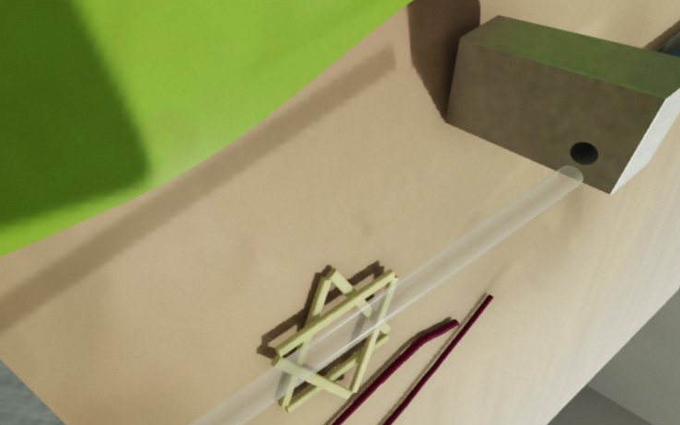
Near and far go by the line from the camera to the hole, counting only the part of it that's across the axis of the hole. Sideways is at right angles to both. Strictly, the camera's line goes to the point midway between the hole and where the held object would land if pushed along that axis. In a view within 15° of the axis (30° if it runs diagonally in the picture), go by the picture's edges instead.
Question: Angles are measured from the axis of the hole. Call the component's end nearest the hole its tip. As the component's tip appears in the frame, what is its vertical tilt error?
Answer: Tip tilted down
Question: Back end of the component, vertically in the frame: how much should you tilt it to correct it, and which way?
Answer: 3°, down
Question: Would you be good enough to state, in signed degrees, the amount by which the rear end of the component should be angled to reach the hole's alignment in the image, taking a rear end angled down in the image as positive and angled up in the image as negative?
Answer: +3°
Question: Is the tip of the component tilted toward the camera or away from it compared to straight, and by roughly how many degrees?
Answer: Toward the camera, 3°
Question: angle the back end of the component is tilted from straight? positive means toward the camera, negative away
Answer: -3°
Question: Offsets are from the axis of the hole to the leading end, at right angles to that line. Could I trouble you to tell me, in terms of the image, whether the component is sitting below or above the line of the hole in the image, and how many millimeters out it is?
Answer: Below, 3 mm
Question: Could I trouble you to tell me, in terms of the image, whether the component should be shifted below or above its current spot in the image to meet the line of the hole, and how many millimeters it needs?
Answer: Above, 3 mm
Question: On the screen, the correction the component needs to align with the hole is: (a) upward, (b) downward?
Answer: (a) upward
